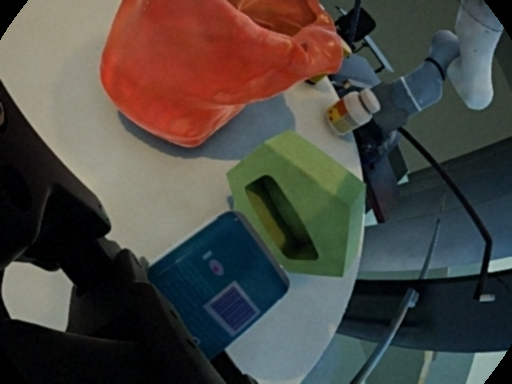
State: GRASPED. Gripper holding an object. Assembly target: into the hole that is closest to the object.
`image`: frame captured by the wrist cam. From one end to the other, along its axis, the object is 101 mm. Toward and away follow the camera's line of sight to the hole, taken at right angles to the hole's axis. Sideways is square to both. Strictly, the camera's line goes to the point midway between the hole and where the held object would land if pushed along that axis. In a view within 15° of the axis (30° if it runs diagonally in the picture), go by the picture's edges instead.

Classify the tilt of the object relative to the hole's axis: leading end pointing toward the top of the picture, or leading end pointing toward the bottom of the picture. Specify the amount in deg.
0°
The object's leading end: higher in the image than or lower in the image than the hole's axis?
lower
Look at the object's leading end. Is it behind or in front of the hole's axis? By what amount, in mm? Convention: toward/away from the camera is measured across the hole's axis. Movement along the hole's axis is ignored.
3 mm in front
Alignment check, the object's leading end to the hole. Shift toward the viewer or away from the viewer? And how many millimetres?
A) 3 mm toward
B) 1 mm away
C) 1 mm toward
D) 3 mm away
D
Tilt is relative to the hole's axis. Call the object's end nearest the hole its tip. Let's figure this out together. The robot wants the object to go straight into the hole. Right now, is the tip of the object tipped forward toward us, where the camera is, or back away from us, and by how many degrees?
Forward toward us, 6 degrees.
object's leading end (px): (257, 247)
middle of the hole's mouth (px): (279, 222)
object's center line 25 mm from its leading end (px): (225, 275)
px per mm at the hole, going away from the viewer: 0.8
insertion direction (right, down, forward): [0.69, -0.47, 0.55]
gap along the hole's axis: 25 mm
